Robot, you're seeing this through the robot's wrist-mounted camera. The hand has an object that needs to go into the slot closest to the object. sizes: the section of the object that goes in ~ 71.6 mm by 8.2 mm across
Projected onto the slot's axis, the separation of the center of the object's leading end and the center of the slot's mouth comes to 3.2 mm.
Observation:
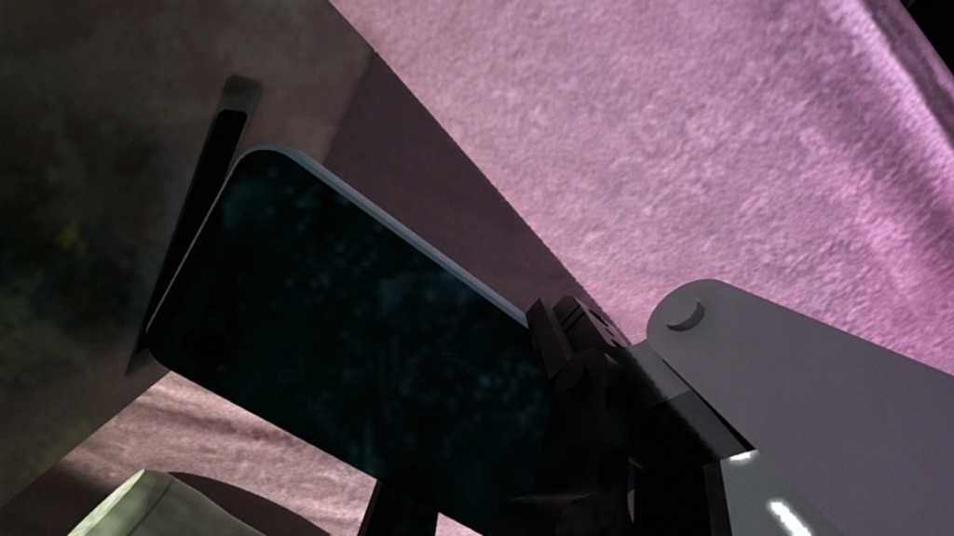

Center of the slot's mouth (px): (187, 242)
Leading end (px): (197, 246)
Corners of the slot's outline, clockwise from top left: (219, 108), (249, 112), (165, 335), (133, 357)
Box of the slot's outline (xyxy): [133, 108, 249, 357]
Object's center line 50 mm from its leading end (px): (365, 350)
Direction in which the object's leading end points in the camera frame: [-0.79, -0.58, -0.20]
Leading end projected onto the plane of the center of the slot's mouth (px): (184, 240)
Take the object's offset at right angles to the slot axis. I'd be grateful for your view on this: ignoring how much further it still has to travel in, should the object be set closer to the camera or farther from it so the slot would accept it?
farther
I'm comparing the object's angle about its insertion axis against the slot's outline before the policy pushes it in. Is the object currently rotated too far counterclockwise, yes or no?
No.
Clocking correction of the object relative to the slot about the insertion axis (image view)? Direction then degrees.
CCW 2 deg
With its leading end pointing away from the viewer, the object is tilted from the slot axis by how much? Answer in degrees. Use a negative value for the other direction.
0
